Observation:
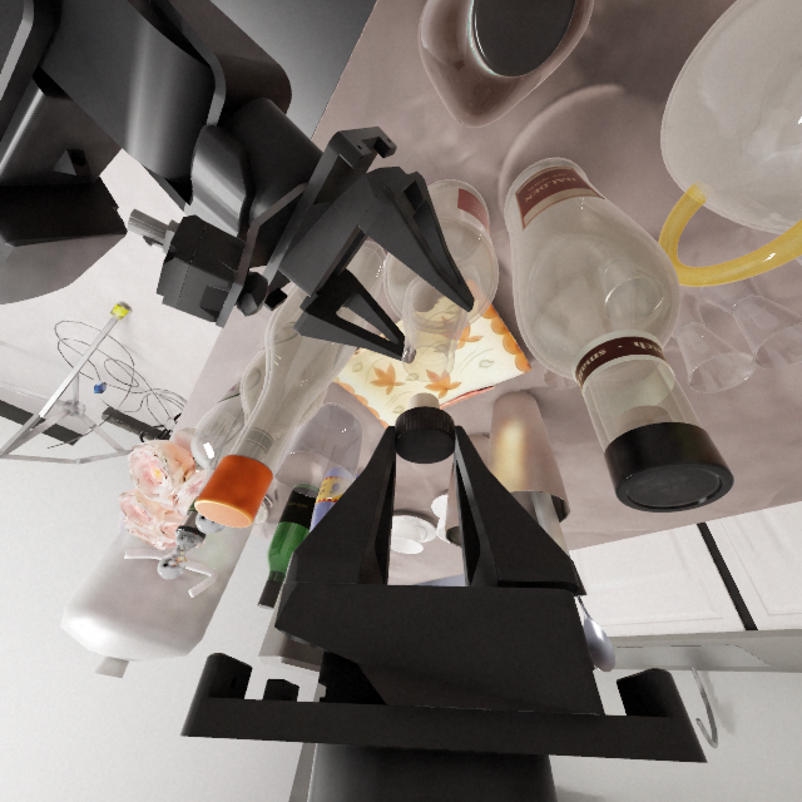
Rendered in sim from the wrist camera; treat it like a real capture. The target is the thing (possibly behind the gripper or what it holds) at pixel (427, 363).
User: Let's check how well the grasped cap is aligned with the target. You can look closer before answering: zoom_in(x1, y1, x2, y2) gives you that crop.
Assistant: zoom_in(350, 320, 510, 480)
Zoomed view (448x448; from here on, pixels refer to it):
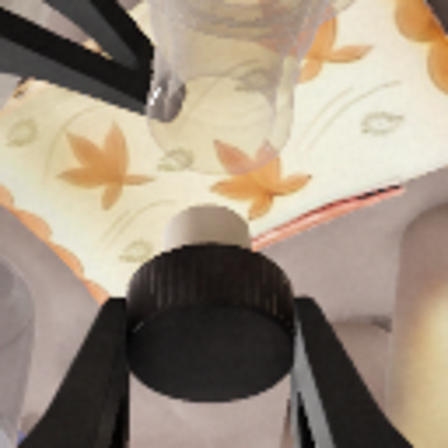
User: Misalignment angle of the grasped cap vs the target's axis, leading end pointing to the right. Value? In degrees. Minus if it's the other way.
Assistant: -7
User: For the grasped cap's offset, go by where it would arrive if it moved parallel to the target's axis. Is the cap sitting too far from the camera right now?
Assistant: No
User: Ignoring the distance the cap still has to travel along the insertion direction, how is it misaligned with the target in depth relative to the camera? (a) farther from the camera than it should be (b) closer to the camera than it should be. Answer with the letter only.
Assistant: b
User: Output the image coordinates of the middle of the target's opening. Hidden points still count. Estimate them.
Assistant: [218, 123]
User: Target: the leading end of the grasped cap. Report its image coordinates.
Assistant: [207, 231]
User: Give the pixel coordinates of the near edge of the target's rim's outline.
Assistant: [224, 78]
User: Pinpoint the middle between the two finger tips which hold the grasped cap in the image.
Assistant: [209, 320]
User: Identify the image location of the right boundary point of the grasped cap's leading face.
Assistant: [250, 233]
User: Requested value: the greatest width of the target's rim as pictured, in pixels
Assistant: 113
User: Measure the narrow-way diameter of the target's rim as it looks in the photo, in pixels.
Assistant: 86
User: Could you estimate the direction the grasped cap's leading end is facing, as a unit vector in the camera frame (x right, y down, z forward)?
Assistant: [0.03, -0.73, 0.68]
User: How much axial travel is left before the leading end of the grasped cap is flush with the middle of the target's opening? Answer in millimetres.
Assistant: 33.4 mm
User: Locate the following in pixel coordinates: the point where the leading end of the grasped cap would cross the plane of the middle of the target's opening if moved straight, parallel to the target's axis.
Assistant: [223, 112]
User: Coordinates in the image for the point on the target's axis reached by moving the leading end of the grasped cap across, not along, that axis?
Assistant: [201, 241]
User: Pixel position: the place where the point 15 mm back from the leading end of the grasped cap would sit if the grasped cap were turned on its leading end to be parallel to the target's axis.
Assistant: [198, 295]
